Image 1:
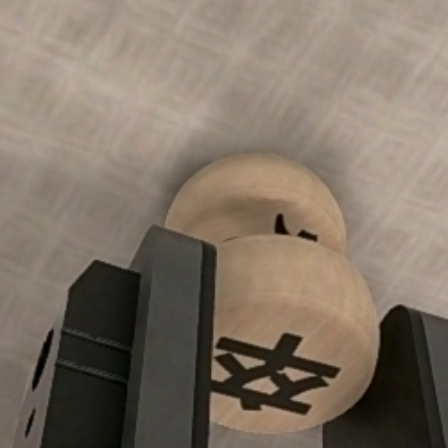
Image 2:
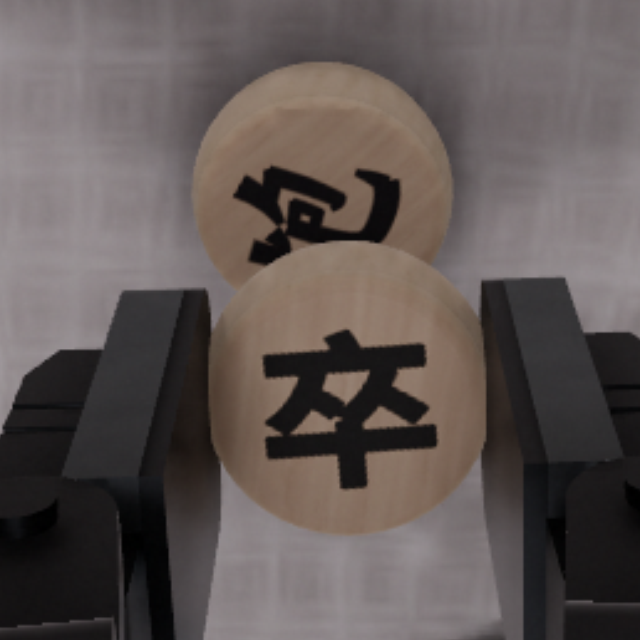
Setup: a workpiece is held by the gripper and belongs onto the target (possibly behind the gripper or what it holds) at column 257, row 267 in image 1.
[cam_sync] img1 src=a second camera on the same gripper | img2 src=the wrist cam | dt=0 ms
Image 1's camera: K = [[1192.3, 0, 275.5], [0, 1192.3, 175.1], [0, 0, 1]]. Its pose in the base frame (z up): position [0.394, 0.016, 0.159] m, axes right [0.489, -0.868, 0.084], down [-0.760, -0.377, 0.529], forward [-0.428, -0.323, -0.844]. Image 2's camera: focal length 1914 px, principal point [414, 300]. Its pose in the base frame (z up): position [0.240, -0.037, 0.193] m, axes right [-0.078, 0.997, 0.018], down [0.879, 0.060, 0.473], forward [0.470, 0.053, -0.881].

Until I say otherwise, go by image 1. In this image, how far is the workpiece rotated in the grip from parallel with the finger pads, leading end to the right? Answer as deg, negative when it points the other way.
0
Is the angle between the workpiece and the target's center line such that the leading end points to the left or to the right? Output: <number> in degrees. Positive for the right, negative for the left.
6
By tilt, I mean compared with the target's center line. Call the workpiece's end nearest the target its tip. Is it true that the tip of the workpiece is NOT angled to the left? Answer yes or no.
yes
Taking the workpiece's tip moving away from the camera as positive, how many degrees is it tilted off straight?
-8°
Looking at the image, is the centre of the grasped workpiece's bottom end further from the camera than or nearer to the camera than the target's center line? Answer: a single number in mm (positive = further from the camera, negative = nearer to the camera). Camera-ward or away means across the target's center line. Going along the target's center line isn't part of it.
-7
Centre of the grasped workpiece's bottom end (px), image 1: [270, 300]
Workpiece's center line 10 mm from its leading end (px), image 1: [269, 367]
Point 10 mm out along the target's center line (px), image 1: [263, 316]
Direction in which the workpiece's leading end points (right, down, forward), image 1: [0.00, -0.66, 0.75]
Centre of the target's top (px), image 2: [321, 218]
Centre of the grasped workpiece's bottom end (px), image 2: [348, 365]
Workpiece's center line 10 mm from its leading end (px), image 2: [348, 407]
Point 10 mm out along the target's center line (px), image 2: [318, 267]
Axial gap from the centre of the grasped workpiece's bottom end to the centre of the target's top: 16 mm
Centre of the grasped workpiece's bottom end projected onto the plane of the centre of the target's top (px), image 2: [350, 280]
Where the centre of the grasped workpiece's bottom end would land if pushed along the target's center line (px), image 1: [260, 223]
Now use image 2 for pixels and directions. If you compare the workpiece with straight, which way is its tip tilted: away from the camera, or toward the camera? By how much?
Away from the camera, 10 degrees
